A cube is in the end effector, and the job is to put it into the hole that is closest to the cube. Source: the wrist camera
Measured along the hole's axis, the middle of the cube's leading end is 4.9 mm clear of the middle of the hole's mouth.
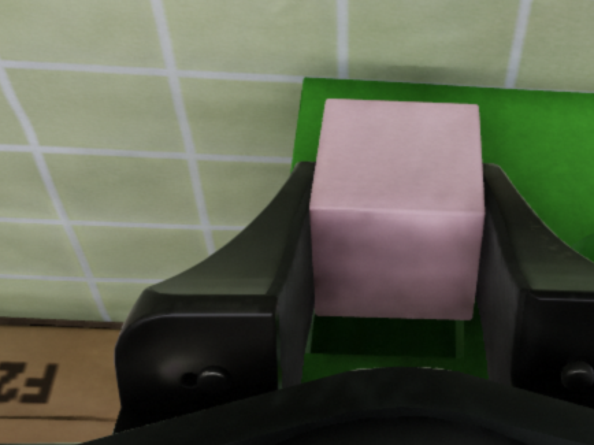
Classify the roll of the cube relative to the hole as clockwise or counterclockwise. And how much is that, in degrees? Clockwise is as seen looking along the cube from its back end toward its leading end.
0 deg
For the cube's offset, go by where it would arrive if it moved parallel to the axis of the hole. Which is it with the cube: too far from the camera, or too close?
Too far from the camera, 4.0 mm.
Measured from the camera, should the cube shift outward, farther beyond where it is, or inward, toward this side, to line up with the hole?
Inward
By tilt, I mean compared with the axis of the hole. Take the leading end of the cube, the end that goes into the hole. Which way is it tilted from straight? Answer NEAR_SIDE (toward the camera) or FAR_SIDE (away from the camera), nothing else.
NEAR_SIDE
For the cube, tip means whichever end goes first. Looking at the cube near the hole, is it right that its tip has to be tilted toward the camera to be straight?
No
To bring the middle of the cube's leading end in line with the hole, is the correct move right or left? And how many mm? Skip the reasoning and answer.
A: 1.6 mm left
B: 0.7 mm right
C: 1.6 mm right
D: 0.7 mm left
A
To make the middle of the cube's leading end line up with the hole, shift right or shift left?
left
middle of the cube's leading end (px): (396, 258)
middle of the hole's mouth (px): (387, 283)
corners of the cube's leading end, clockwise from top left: (329, 203), (468, 207), (472, 321), (314, 317)
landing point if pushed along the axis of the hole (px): (395, 269)
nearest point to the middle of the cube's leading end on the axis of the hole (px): (388, 273)
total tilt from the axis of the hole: 10 deg
